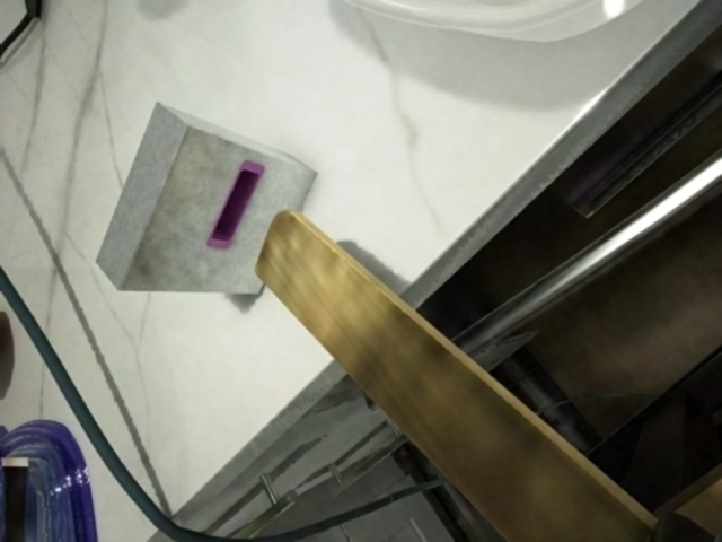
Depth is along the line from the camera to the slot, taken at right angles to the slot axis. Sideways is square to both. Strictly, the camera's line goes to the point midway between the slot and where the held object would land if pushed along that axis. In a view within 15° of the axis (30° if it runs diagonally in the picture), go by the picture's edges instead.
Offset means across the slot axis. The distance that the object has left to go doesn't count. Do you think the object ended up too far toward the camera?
Yes
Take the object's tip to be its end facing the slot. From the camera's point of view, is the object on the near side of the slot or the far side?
The near side.
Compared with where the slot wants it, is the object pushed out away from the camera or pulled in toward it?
Pulled in
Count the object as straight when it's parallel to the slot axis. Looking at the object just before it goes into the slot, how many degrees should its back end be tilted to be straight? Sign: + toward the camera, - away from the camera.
-15°
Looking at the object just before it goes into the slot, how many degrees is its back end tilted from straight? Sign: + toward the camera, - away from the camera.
+15°
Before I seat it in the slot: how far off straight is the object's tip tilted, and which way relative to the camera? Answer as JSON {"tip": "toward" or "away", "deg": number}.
{"tip": "away", "deg": 15}
